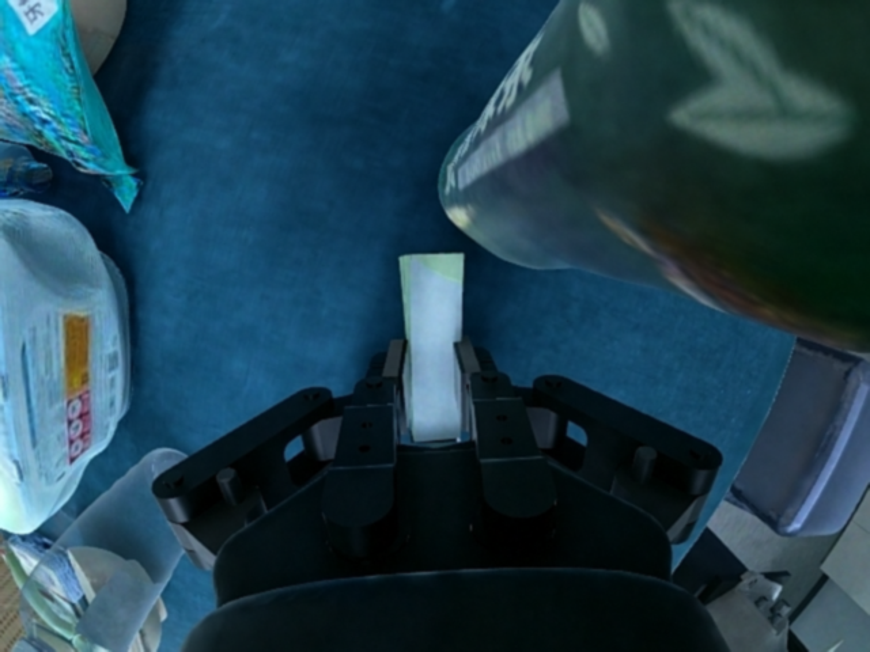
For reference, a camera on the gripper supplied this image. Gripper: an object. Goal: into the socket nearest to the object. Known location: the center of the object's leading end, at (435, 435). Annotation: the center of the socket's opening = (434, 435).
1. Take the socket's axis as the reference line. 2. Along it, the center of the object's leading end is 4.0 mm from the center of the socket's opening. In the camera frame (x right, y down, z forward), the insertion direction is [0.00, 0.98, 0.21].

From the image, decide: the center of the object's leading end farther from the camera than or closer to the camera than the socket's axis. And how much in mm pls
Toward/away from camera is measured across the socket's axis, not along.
closer, 7.4 mm
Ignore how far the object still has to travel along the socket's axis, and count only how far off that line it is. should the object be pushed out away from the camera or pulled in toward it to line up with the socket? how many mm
pushed out away from the camera, 7.4 mm
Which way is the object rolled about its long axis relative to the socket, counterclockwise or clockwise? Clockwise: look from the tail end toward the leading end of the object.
counterclockwise
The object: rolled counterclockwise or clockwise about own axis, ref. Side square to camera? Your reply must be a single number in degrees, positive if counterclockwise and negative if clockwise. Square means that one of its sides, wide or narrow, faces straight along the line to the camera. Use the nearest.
8
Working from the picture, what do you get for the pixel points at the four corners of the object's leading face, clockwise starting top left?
(411, 432), (456, 428), (460, 438), (414, 442)
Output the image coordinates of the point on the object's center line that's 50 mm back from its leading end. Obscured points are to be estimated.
(433, 318)
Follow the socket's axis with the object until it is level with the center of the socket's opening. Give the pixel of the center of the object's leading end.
(435, 443)
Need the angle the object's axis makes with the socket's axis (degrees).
1°
